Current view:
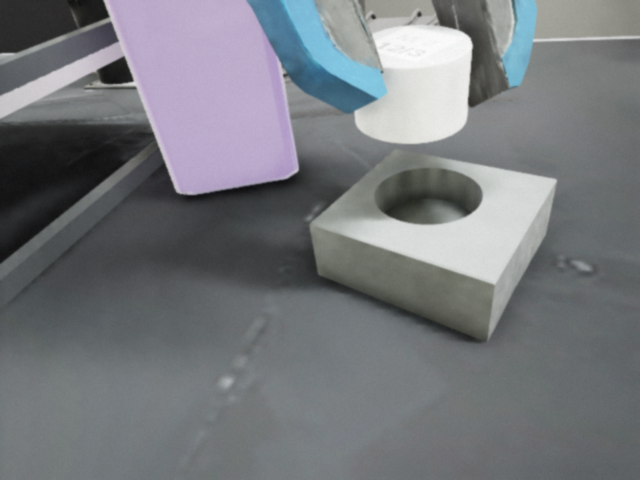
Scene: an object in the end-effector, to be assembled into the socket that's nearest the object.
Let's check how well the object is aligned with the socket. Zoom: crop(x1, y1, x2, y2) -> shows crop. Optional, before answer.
crop(320, 0, 590, 270)
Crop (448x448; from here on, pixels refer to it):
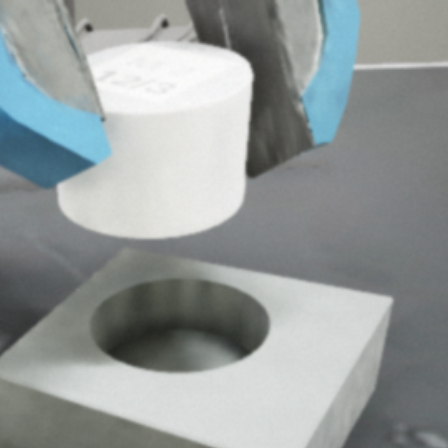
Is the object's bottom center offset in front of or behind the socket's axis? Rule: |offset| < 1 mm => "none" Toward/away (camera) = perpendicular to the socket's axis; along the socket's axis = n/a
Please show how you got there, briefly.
Bottom at (149, 194), socket at (177, 321)
Gap along the axis ≈ 32.4 mm
Pushed straight in, it lands at (150, 316)
Its miss has a component of 5.6 px away from the viewer
Scale that way ≈ 2.11 px/mm
Offset = 5.6 / 2.11 = 2.7 mm
Final answer: behind
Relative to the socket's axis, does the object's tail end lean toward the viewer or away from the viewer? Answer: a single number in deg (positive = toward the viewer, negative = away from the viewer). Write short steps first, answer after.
Bottom at (149, 194)
20 mm back along its center line: (150, 106)
If it were straight, that would be at (148, 103)
The difference has a component of 2.1 px toward the viewer
At about 1.47 px/mm, that's 2.1 / 1.47 = 1.4 mm
Its tail end leans asin(1.4 / 20) = 4° that way, so its bottom points away from the viewer
Final answer: +4
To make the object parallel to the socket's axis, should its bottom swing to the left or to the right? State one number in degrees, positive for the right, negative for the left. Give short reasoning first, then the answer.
Bottom at (149, 194)
20 mm back along its center line: (150, 106)
If it were straight, that would be at (148, 103)
The difference has a component of 2.5 px to the right
At about 4.87 px/mm, that's 2.5 / 4.87 = 0.5 mm
Its tail end leans asin(0.5 / 20) = 1° that way, so its bottom points to the left
Final answer: +1
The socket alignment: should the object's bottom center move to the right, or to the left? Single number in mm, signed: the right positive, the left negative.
+6.5
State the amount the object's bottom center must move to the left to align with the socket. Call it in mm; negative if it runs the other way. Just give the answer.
-6.5
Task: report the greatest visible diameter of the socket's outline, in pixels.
180
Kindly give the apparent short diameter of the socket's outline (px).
94
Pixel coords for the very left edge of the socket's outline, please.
(89, 323)
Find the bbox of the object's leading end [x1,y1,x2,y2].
[58, 155, 243, 240]
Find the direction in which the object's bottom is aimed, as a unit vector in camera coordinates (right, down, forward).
[0.12, 0.75, 0.66]
